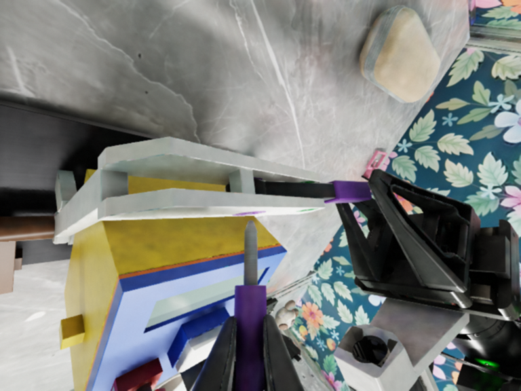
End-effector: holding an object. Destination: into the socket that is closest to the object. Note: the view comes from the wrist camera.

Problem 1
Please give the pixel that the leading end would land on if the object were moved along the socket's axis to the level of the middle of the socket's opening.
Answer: [249, 212]

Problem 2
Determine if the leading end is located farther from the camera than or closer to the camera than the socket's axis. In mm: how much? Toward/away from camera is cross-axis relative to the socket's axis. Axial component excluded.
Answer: Hard to tell from this view: somewhere between 22.0 mm closer and 0.0 mm. A closer look or another angle would help.

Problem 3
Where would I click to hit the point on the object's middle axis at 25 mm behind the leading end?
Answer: [250, 277]

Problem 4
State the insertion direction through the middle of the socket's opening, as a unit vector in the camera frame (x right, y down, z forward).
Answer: [-0.12, -0.98, 0.17]

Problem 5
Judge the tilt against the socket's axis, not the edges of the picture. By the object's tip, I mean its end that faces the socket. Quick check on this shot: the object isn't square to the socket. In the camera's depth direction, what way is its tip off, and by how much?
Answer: Away from the camera, 11°

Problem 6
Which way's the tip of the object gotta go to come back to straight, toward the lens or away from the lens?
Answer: Toward

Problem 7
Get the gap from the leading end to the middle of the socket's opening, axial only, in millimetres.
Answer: 4.1

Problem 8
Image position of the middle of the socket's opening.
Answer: [249, 213]

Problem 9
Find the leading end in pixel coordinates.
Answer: [250, 220]

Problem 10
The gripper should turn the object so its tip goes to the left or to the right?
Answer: So the tip goes to the left.

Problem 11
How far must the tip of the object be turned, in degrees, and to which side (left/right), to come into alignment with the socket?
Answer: 7 degrees, left

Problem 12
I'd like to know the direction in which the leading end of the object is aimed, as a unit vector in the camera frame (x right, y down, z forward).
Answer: [-0.01, -0.93, 0.36]

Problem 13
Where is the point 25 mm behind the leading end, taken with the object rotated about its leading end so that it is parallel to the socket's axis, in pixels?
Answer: [257, 275]
